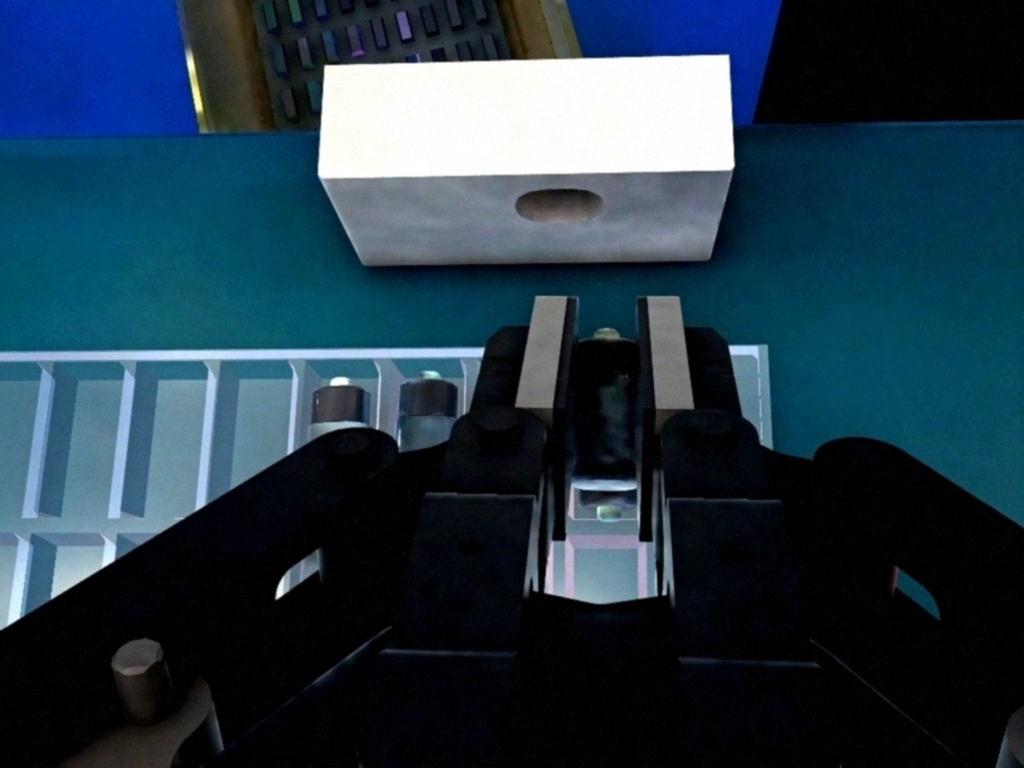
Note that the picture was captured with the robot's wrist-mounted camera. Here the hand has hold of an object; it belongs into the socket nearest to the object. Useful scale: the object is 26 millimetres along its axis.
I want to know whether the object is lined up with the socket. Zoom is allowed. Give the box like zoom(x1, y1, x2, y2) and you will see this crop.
zoom(420, 40, 900, 520)
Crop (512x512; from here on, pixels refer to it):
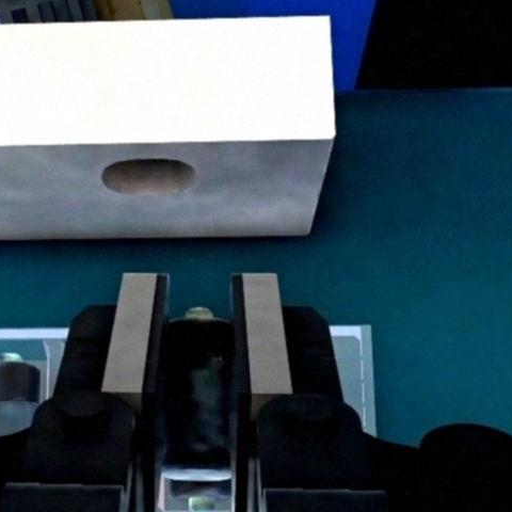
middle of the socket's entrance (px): [148, 177]
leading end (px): [198, 310]
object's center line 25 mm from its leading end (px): [197, 465]
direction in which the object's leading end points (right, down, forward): [0.03, -0.96, 0.28]
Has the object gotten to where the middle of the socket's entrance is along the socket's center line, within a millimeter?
no
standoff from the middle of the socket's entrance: 0.0252 m
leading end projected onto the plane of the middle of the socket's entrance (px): [196, 165]
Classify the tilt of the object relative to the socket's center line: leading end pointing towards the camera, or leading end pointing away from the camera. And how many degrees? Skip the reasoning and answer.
0°
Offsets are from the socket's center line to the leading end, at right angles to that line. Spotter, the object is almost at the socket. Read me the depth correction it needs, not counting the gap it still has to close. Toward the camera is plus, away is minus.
-4.2 mm
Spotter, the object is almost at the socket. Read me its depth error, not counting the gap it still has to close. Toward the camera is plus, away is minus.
+4.2 mm
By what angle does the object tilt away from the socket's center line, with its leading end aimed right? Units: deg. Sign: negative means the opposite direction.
1
